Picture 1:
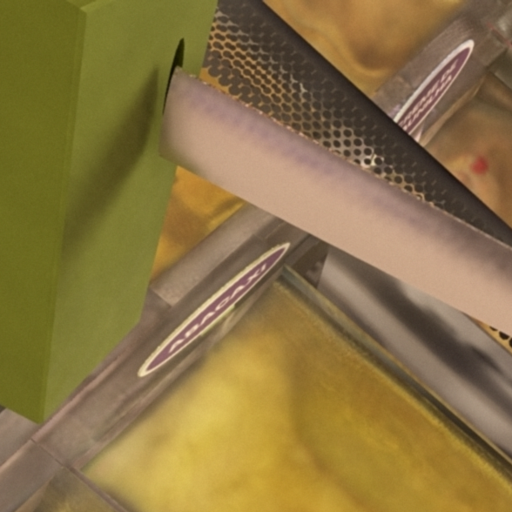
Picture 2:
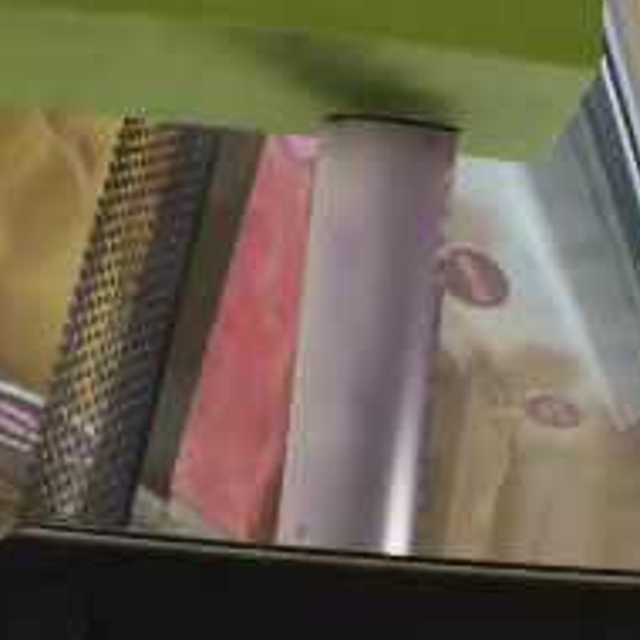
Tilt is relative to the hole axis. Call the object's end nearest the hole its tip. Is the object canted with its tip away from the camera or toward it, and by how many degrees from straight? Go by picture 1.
Tip toward the camera, 4°
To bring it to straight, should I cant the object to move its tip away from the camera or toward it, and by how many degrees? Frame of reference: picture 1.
Tip away from the camera, 4°
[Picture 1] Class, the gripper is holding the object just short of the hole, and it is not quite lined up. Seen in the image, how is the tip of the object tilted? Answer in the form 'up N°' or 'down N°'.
down 3°
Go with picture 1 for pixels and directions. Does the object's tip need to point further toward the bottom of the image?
No
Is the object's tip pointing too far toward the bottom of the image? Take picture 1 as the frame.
Yes
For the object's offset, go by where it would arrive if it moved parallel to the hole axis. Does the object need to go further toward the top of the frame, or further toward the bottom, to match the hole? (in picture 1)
Further toward the top
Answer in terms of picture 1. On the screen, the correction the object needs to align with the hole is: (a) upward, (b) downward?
(a) upward
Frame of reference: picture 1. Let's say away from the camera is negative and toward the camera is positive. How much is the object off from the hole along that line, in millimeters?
+3.4 mm
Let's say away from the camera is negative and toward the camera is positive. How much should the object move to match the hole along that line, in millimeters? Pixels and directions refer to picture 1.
-3.4 mm
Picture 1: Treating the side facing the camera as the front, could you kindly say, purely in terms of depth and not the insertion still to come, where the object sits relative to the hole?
In front of it
